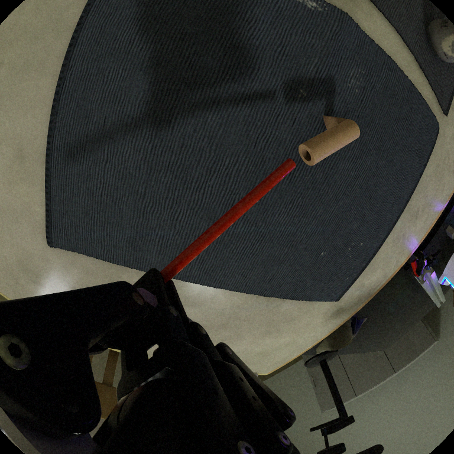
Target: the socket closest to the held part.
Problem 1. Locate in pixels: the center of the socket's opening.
(306, 155)
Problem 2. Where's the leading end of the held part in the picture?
(291, 163)
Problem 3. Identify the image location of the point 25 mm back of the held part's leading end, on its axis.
(265, 186)
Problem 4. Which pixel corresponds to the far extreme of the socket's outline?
(303, 156)
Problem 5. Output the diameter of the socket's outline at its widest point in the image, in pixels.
14
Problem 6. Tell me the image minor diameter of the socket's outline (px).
7
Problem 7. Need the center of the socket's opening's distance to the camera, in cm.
14.6 cm
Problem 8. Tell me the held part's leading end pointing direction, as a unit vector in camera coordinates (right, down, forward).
[0.74, -0.66, 0.13]
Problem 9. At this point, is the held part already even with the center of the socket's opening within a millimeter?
No
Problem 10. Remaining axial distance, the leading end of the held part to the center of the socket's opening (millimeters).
13 mm
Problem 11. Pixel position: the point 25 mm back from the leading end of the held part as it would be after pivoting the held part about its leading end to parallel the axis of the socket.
(260, 181)
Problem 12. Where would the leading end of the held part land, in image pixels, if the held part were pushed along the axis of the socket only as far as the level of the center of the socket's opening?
(305, 154)
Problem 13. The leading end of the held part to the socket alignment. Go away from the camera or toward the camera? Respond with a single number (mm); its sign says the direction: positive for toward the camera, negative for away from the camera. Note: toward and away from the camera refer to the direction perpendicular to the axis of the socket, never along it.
0
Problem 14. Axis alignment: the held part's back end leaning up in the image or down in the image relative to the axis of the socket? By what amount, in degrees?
9° down
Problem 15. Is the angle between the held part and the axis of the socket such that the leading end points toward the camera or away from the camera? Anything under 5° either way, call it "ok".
Away
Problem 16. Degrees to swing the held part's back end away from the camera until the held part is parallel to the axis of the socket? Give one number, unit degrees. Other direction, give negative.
7
